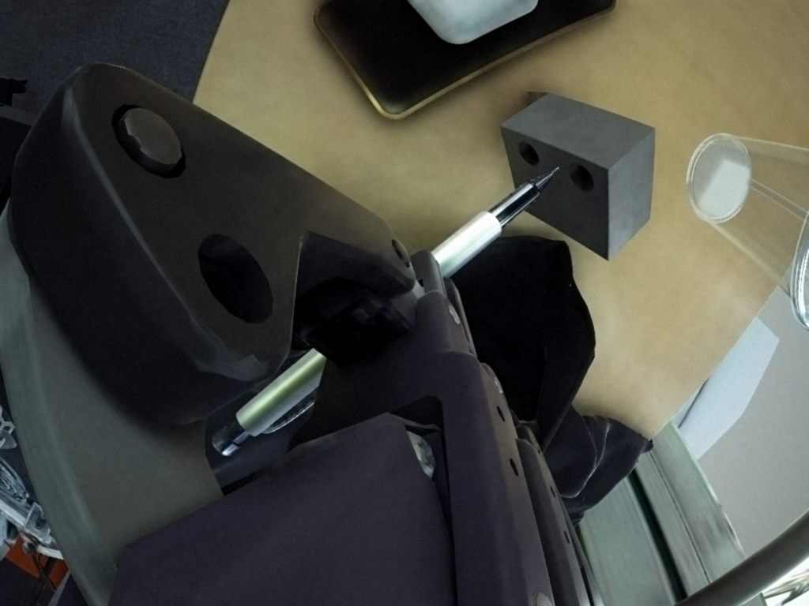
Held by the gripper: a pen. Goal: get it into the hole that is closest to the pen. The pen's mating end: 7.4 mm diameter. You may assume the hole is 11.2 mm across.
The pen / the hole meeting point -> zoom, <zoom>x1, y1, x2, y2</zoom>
<zoom>480, 100, 630, 250</zoom>
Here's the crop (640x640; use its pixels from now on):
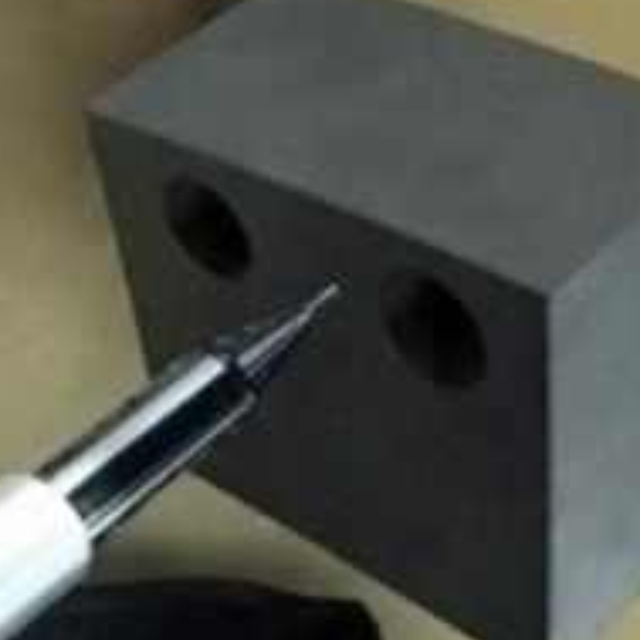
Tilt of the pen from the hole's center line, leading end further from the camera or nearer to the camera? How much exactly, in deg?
further, 1°
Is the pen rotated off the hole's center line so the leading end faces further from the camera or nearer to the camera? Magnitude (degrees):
further, 1°
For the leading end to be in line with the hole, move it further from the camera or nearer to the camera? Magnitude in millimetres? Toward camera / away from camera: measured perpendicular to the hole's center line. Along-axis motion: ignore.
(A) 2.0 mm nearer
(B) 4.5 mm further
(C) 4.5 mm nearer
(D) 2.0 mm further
B
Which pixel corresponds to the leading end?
[334, 291]
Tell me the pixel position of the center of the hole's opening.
[431, 329]
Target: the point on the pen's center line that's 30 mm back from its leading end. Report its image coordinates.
[91, 489]
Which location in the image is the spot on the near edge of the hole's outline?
[461, 306]
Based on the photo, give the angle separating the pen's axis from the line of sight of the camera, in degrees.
54°
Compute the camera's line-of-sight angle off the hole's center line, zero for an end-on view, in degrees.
53°
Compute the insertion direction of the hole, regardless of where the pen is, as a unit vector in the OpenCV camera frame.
[0.77, -0.62, 0.11]
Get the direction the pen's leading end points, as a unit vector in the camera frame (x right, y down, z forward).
[0.76, -0.63, 0.13]
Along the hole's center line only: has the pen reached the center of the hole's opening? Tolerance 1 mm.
no
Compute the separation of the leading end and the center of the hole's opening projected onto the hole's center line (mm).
8.9 mm
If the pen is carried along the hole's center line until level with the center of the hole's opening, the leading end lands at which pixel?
[398, 240]
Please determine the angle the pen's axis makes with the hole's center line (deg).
2°
